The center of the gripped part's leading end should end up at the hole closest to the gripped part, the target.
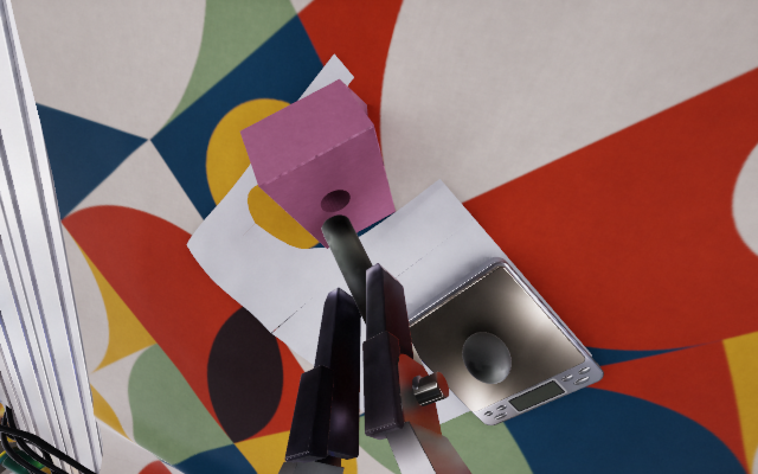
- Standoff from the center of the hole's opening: 6.5 mm
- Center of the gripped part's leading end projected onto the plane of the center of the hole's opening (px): x=327, y=209
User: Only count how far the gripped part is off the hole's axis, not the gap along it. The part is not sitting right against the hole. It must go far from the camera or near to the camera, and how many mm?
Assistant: Near to the camera, by 3.2 mm.
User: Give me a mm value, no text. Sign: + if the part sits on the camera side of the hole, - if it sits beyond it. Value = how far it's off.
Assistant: -3.2
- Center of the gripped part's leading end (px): x=332, y=218
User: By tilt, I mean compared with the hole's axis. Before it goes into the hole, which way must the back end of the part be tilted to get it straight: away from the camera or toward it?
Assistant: The back end must be tilted 12° toward the camera.
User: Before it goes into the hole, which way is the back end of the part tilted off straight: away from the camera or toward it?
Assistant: The back end is tilted 12° away from the camera.
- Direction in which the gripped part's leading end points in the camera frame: [-0.46, -0.86, 0.24]
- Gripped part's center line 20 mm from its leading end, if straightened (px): x=347, y=249
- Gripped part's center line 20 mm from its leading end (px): x=348, y=251
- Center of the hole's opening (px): x=335, y=201
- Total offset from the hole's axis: 6.4 mm
